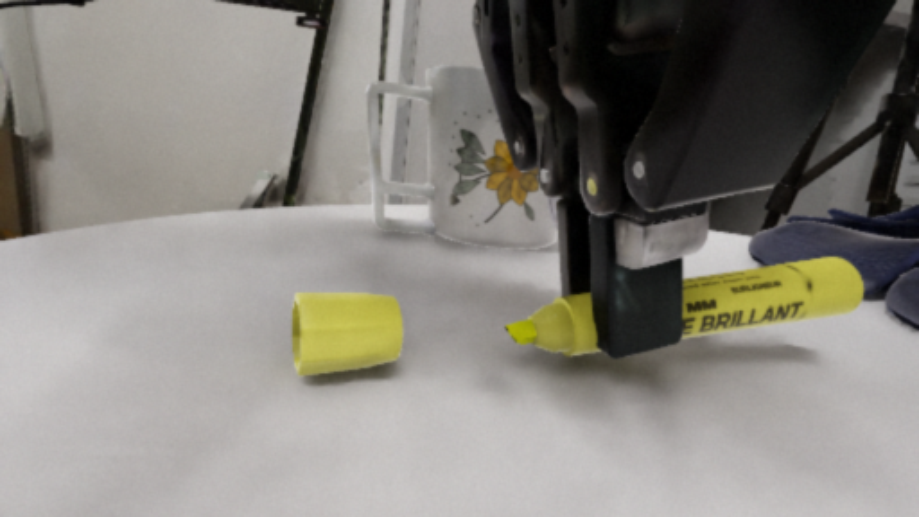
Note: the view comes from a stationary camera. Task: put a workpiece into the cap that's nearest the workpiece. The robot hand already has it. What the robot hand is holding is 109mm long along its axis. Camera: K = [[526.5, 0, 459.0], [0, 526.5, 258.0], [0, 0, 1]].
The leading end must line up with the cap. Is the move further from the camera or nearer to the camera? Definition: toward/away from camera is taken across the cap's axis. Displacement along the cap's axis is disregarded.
Further
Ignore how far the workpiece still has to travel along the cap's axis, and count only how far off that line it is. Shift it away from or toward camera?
Away
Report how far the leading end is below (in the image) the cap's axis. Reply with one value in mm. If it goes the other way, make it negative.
3.2
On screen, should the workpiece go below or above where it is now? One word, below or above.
above
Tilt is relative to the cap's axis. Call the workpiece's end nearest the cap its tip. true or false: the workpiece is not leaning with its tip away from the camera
false
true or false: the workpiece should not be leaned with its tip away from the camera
true
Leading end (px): [506, 333]
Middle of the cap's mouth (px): [393, 328]
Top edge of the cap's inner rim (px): [391, 298]
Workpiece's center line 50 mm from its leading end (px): [671, 308]
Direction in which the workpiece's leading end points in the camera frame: [-0.96, 0.11, -0.24]
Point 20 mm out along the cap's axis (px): [465, 323]
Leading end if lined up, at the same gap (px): [495, 321]
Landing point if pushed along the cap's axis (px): [400, 340]
